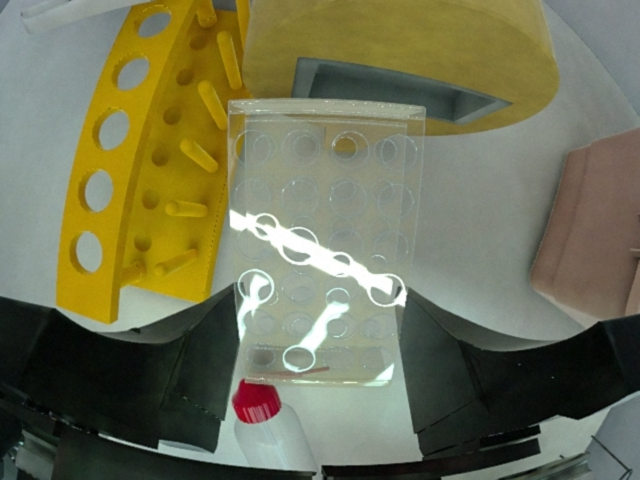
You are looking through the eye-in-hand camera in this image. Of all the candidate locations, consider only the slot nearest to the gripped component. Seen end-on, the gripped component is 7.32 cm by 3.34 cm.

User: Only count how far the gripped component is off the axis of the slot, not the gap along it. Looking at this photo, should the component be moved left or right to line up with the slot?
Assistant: It should be moved right.
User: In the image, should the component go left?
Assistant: No
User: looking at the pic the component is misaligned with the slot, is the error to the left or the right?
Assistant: to the left
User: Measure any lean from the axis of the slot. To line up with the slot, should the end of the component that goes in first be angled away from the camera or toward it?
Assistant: away
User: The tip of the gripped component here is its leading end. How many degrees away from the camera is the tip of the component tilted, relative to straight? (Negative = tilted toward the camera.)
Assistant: -14°
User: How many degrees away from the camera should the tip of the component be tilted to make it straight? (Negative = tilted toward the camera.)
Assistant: 14°
